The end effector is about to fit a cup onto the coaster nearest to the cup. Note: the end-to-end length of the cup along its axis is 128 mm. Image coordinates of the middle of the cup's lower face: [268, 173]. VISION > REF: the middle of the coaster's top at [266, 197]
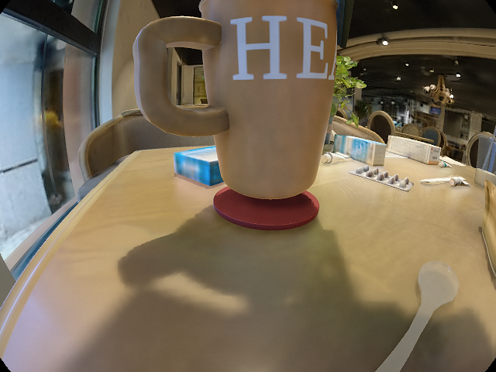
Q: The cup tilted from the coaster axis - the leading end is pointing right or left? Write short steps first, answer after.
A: Leading end at [268, 173]
50 mm back along its center line: [269, 111]
If it were straight, that would be at [271, 110]
The difference has a component of 1.8 px left
At about 1.37 px/mm, that's 1.8 / 1.37 = 1.3 mm
Its tail end leans asin(1.3 / 50) = 1° that way, so its leading end points right
Final answer: right

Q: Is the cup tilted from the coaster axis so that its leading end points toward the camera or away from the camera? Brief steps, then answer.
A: If it were straight, the cup would be seen about 74° from end-on
It's seen about 62° from end-on
Its tail end leans 74 - 62 = 12° toward the camera, so its leading end points away from the camera
Final answer: away
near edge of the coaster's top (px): [264, 224]
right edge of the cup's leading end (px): [314, 175]
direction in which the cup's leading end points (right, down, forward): [0.02, 0.85, 0.53]
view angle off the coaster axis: 67 deg
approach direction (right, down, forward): [-0.03, 0.94, 0.34]
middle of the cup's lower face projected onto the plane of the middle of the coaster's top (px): [267, 196]
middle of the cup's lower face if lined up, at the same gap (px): [268, 173]
